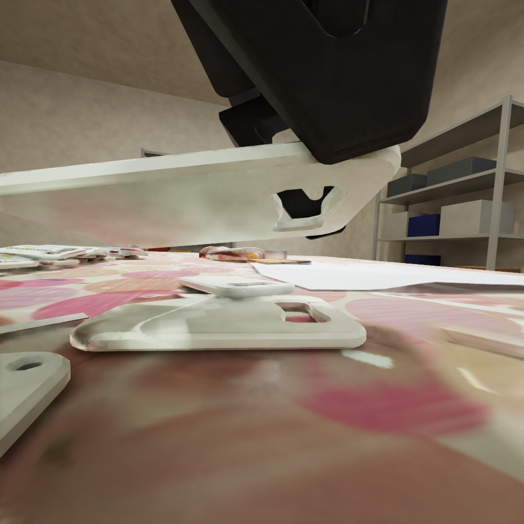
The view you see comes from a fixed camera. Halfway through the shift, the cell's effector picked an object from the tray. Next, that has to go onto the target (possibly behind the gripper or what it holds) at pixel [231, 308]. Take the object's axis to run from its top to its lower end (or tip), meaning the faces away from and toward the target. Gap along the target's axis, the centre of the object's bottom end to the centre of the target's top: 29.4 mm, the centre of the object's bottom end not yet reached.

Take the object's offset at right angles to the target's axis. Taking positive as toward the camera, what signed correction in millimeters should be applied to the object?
-15.9 mm
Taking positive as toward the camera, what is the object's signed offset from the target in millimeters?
+15.9 mm
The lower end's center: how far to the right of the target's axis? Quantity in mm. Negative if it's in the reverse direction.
-6.7
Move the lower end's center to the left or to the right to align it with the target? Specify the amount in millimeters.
Right, 6.7 mm
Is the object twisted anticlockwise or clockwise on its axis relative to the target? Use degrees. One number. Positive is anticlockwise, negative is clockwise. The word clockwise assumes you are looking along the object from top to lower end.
-10
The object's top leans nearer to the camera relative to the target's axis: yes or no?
No
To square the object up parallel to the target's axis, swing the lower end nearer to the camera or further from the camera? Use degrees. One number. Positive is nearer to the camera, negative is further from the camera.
-13
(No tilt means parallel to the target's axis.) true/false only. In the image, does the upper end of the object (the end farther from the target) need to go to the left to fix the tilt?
false
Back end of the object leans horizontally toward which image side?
Left
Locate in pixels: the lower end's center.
(212, 222)
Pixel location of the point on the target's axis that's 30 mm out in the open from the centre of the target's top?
(233, 226)
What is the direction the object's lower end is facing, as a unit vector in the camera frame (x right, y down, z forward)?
[0.06, 0.99, -0.15]
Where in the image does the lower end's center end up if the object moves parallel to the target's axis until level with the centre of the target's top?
(210, 324)
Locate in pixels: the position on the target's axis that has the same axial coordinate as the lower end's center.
(233, 228)
